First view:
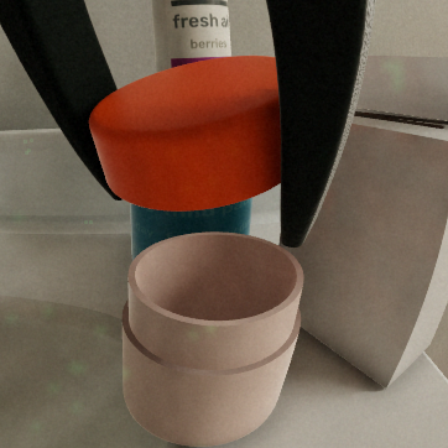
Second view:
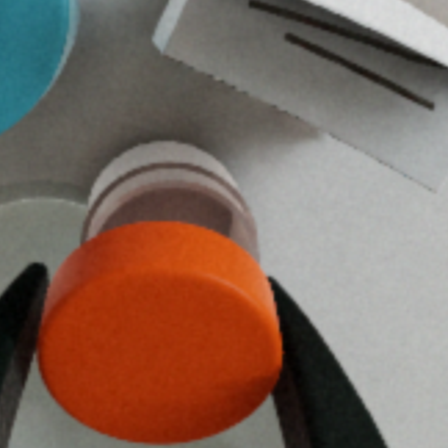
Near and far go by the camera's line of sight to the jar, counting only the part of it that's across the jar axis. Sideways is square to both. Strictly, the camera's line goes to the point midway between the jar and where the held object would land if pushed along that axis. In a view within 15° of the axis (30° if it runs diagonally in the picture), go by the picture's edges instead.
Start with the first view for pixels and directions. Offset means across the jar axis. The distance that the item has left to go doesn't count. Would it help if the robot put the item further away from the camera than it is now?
No
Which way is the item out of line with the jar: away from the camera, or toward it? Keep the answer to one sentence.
It is out of line away from the camera.
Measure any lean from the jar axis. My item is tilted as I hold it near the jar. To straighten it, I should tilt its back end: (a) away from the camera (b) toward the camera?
a
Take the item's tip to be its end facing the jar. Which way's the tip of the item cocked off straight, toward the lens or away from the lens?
Away
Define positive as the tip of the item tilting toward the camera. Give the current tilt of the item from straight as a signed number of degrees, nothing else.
-13
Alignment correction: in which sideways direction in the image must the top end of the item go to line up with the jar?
Right
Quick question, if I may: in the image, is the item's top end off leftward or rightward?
It is off 10° leftward.
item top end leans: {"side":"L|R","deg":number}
{"side":"L","deg":10}
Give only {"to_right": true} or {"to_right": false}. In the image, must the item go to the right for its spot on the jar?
{"to_right": true}
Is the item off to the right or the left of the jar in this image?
The left
